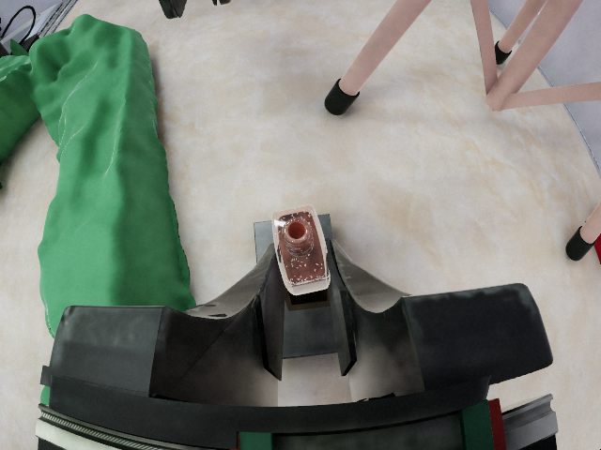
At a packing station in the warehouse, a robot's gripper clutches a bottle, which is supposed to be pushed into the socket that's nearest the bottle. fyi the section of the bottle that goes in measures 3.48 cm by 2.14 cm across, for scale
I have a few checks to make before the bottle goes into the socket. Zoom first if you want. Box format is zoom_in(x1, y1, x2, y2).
zoom_in(230, 160, 390, 320)
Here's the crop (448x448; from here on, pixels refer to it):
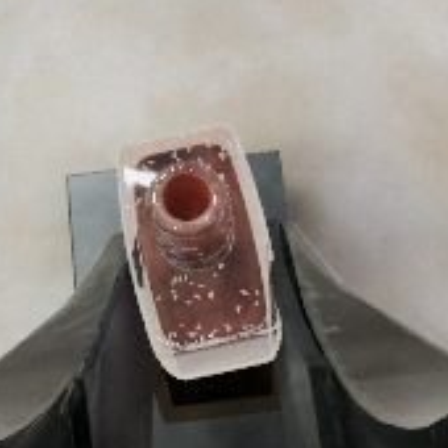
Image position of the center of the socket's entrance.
[212, 306]
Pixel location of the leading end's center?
[208, 287]
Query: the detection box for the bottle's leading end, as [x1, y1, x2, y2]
[140, 195, 282, 383]
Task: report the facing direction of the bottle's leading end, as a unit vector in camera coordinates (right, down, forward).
[0.08, 0.39, 0.92]
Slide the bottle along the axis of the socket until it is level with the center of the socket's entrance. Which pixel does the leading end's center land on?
[209, 296]
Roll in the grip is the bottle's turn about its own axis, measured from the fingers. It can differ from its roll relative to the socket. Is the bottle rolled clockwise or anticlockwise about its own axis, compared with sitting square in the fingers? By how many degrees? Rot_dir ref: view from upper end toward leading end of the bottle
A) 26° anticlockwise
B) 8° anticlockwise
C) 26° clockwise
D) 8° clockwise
B
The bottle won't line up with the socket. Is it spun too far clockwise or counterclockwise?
It's spun 5° too far counterclockwise.
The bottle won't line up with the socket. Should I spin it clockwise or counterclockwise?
Spin it 5° clockwise.
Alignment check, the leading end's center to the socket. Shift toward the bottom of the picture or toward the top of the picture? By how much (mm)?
2 mm down
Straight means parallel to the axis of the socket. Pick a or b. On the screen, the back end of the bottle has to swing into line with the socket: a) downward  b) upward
a
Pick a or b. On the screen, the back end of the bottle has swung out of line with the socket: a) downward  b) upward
b
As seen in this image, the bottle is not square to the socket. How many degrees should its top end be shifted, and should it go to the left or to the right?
3 degrees, to the right
